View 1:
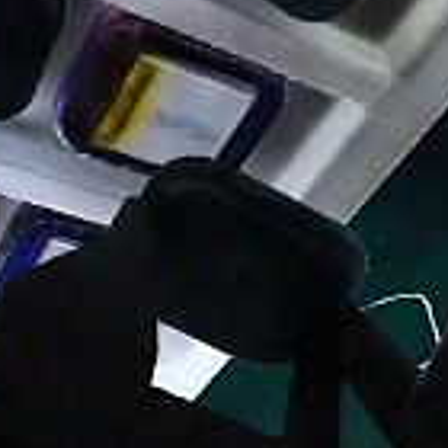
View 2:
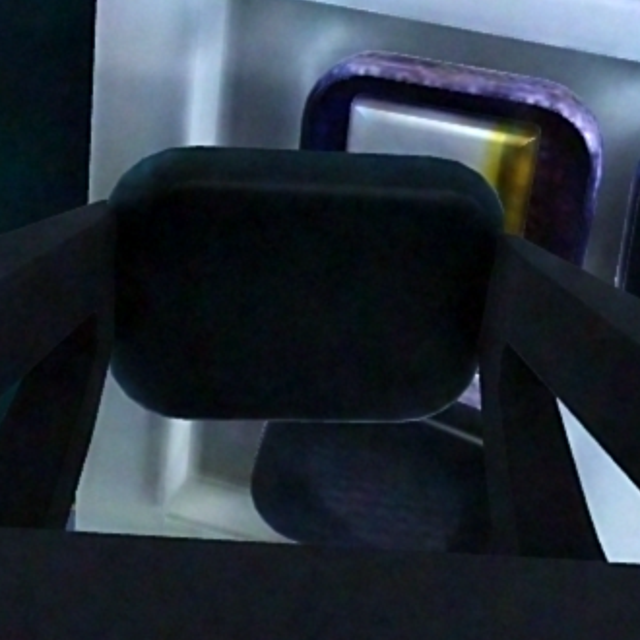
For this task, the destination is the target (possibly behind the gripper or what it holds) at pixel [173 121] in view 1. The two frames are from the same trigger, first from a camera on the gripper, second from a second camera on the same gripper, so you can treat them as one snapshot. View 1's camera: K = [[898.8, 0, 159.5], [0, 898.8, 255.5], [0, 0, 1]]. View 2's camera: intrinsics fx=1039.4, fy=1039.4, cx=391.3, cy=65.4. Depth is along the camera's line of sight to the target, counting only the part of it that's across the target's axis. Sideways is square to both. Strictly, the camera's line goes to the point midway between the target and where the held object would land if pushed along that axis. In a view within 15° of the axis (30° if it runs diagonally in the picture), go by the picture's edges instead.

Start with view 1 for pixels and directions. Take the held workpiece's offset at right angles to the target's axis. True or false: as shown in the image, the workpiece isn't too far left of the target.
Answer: True

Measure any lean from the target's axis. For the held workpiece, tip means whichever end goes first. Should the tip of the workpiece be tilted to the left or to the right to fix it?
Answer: The tip should be tilted to the left.

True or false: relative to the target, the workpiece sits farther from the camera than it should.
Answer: True

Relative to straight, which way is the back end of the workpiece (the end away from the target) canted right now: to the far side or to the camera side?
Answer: Camera side
